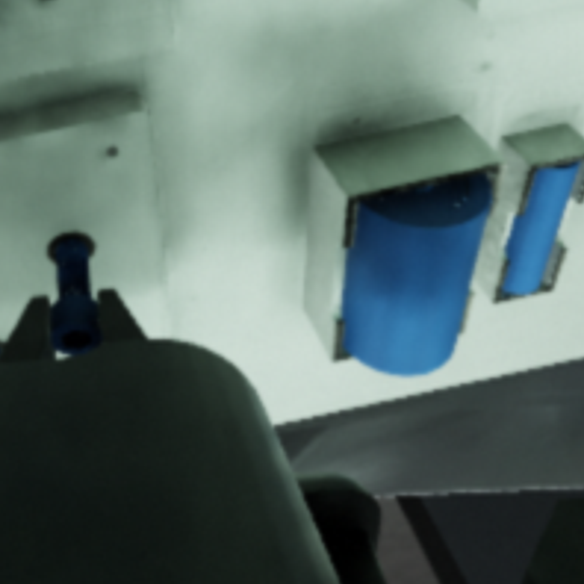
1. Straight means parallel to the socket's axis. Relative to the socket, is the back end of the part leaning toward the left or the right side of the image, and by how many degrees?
Toward the left side, 7.4 degrees
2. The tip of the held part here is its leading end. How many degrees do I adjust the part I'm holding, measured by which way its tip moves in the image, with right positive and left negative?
-7.4°
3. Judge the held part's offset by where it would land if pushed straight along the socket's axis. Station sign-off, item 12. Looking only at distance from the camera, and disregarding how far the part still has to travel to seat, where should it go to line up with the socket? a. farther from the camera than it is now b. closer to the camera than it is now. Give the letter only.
a
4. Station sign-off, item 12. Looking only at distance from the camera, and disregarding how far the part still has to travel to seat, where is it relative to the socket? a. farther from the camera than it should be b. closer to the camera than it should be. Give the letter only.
b
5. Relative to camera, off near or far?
Near
